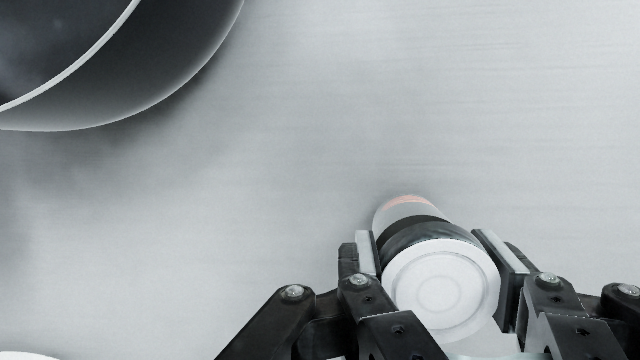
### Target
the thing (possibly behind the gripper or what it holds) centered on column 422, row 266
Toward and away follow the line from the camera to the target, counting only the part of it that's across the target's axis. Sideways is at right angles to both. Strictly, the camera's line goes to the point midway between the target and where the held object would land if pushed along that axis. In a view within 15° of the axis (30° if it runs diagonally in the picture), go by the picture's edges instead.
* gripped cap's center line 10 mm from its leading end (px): [436, 289]
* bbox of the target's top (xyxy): [369, 214, 477, 317]
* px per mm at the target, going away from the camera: 2.6
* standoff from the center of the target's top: 12.1 mm
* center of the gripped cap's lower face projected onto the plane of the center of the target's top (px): [426, 263]
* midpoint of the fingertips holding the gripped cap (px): [419, 250]
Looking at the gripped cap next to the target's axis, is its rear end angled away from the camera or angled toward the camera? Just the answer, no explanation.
away
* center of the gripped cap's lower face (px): [430, 272]
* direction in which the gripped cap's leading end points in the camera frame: [0.02, -0.34, 0.94]
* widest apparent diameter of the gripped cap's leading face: 116 px
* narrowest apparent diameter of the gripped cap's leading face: 97 px
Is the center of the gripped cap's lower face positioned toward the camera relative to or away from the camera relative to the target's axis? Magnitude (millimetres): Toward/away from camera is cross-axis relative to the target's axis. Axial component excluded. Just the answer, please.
0.6 mm toward
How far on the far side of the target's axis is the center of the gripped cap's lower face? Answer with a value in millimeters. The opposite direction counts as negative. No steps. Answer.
-0.6
